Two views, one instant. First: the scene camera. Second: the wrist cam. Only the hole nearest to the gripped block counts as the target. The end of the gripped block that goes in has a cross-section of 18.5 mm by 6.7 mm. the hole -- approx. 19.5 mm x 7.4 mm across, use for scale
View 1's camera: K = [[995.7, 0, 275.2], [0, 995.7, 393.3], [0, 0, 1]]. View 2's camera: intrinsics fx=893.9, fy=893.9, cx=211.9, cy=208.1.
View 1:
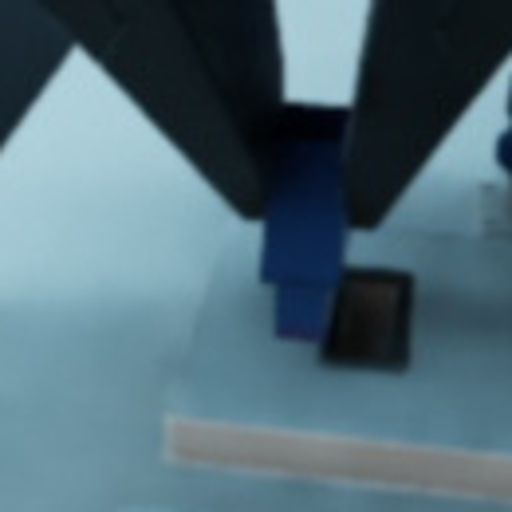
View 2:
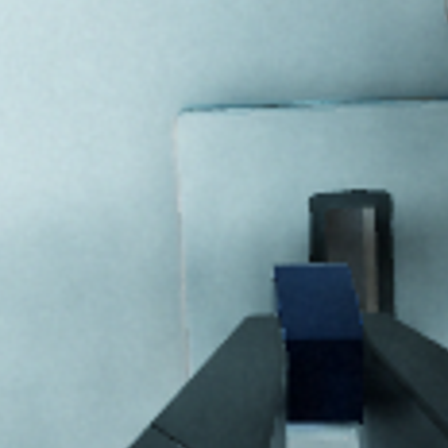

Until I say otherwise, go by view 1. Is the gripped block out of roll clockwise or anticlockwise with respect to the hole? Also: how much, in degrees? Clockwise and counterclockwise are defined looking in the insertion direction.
Clockwise, 2°
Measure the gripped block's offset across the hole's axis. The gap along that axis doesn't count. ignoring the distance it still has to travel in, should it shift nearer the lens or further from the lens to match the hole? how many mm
further from the lens, 5.8 mm
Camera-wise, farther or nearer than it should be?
Nearer
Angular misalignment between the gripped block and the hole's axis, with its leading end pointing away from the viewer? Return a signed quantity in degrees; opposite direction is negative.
0
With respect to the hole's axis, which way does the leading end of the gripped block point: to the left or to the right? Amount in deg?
Right, 1°
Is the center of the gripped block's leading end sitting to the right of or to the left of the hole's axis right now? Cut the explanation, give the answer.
Left
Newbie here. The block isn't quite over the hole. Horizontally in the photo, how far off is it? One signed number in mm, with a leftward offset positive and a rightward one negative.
+8.4 mm
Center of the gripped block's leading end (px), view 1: (309, 299)
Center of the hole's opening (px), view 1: (368, 315)
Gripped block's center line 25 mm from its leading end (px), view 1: (315, 130)
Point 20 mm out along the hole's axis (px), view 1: (381, 194)
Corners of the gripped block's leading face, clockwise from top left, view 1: (296, 258), (342, 263), (324, 344), (274, 338)
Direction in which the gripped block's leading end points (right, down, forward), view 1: [0.00, 0.74, 0.67]
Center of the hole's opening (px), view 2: (352, 273)
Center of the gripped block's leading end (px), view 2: (303, 328)
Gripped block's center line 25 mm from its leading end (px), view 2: (324, 379)
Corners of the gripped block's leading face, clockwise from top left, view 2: (279, 263), (327, 262), (327, 392), (280, 392)
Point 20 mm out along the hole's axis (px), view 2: (378, 301)
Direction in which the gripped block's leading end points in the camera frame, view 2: [0.01, -0.10, 1.00]
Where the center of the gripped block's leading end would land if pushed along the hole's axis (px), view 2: (298, 317)
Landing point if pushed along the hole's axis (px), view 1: (308, 336)
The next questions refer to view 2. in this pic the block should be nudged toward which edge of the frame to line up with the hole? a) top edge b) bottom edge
a
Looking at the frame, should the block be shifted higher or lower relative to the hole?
Higher
